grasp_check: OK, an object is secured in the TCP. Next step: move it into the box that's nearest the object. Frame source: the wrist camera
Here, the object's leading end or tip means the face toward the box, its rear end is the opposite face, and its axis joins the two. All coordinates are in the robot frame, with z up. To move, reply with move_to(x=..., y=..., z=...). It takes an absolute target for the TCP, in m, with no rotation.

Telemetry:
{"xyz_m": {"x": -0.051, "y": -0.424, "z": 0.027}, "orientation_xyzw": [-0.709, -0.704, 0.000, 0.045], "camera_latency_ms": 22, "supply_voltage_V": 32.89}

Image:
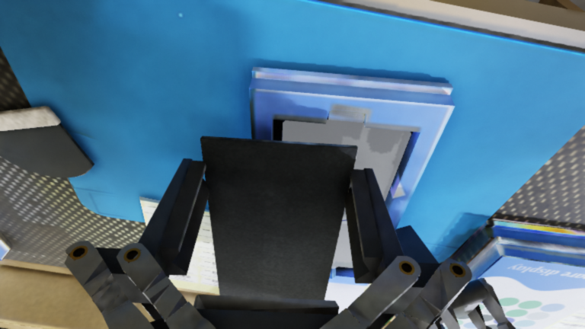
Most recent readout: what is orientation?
[-0.709, -0.704, 0.000, 0.045]

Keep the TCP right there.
move_to(x=-0.051, y=-0.424, z=0.027)
